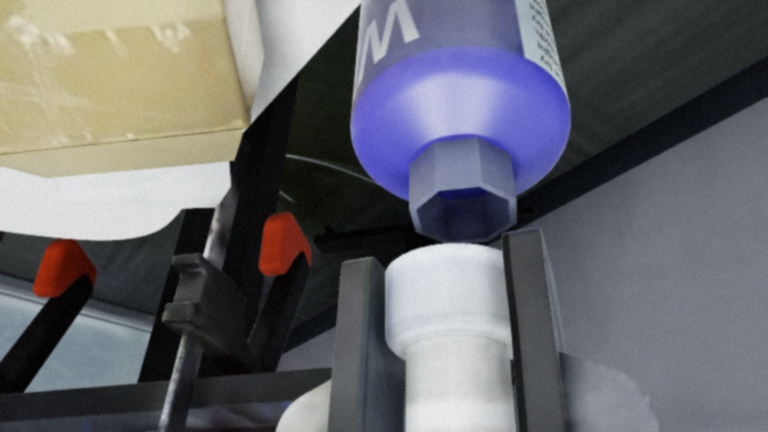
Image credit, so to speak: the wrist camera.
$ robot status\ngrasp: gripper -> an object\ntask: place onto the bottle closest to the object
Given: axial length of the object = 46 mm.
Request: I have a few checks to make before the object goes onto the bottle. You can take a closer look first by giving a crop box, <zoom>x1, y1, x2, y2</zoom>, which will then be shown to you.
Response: <zoom>310, 82, 660, 432</zoom>
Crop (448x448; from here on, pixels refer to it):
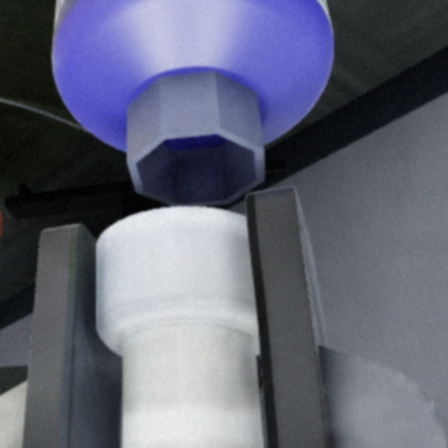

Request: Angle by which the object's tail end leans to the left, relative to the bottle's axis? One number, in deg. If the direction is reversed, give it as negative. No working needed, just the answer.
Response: 0

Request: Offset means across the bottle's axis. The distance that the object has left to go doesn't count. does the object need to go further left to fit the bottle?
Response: no

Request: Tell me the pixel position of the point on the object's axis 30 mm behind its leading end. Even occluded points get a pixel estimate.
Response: (192, 441)

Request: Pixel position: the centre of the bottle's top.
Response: (196, 171)

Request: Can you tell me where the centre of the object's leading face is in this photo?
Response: (184, 249)

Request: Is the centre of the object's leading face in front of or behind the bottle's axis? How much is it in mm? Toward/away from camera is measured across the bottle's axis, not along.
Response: Behind, 5.8 mm

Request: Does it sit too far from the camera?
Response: Yes.

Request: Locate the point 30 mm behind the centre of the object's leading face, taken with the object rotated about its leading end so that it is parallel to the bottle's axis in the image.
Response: (192, 439)

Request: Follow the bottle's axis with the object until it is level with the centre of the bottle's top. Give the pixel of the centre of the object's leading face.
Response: (181, 191)

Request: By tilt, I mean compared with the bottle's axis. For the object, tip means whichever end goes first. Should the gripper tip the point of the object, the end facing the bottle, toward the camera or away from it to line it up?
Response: Away from it

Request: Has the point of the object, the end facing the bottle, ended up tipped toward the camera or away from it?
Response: Toward the camera
